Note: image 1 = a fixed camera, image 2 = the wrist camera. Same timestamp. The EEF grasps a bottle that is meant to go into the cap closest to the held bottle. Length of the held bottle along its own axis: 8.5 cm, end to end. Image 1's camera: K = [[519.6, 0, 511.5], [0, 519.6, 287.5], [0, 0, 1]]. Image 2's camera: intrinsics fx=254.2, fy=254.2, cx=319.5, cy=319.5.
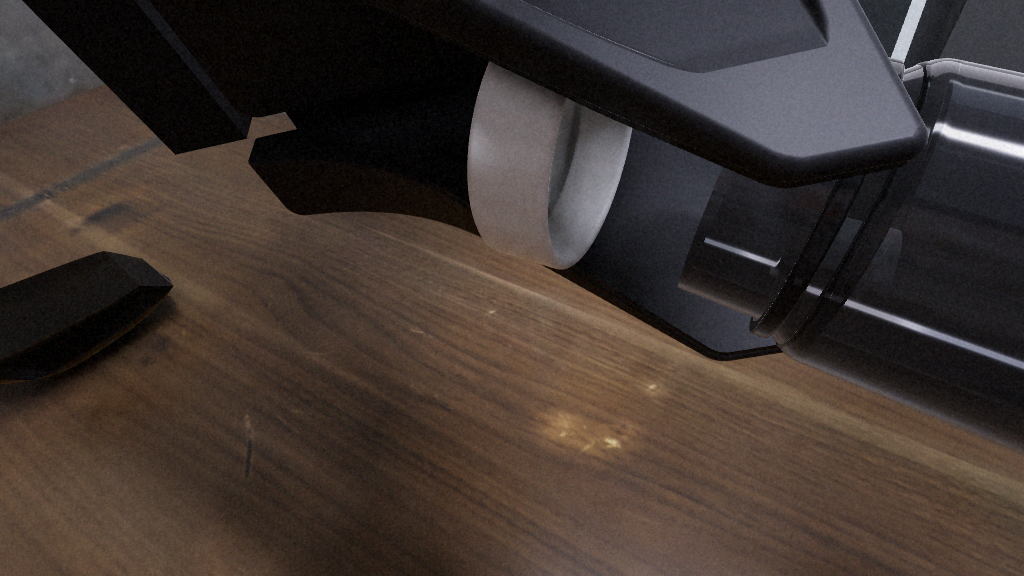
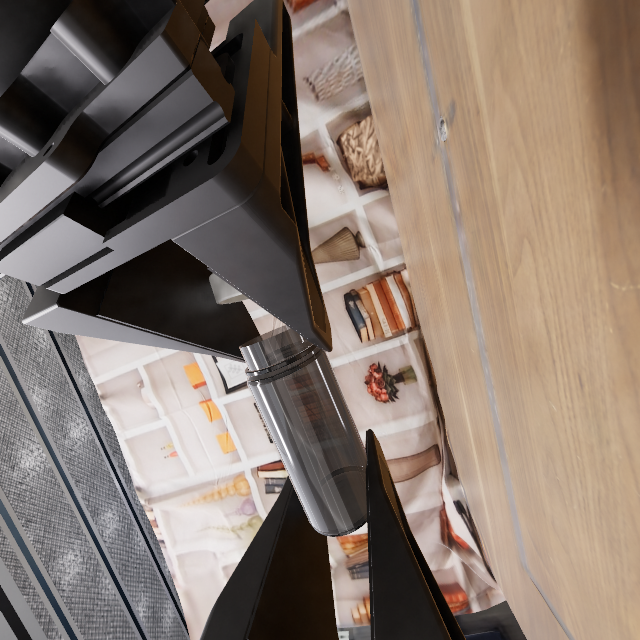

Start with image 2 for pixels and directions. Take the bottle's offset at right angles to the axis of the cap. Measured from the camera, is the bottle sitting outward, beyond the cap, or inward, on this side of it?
Outward

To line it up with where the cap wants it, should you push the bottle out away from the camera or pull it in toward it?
Pull in

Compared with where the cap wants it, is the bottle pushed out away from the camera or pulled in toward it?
Pushed out

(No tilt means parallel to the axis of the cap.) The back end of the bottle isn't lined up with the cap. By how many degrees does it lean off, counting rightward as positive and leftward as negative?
+6°

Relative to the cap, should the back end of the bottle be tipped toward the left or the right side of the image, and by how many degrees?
Toward the left side, 6 degrees

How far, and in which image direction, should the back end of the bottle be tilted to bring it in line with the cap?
6° to the left
